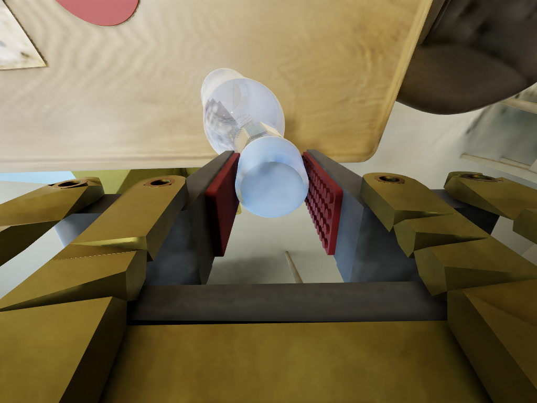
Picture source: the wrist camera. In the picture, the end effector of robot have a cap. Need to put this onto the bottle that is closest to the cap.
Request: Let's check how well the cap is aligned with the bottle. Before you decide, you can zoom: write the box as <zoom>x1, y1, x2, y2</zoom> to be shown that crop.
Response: <zoom>190, 100, 300, 210</zoom>
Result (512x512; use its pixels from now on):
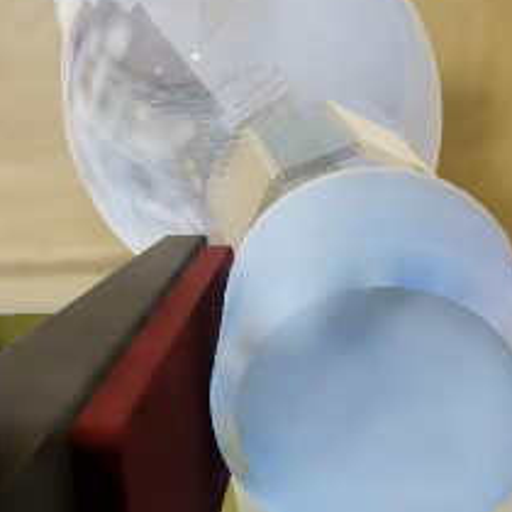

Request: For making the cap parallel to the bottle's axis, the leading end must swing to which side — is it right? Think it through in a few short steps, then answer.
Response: Leading end at (375,311)
20 mm back along its center line: (382,409)
If it were straight, that would be at (432,403)
The difference has a component of 48.6 px left
At about 10.6 px/mm, that's 48.6 / 10.6 = 4.6 mm
Its tail end leans asin(4.6 / 20) = 13° that way, so its leading end points right
So: no

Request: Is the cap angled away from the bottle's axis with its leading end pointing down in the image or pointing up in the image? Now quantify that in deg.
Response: 1° up

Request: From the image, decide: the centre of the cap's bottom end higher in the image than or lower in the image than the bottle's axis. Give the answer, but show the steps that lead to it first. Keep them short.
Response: Leading end at (375,311), bottle at (350,259)
Gap along the axis ≈ 10.2 mm
Pushed straight on, it lands at (352,273)
Its miss has a component of 15.0 px down in the image
Scale that way ≈ 8.18 px/mm
Offset = 15.0 / 8.18 = 1.8 mm
So: lower

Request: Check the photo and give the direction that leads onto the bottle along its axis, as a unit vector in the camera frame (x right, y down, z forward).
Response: [-0.25, -0.55, 0.79]

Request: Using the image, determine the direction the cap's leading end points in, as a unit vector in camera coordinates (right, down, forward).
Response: [-0.02, -0.58, 0.81]

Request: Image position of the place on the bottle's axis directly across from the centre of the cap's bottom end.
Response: (374,295)
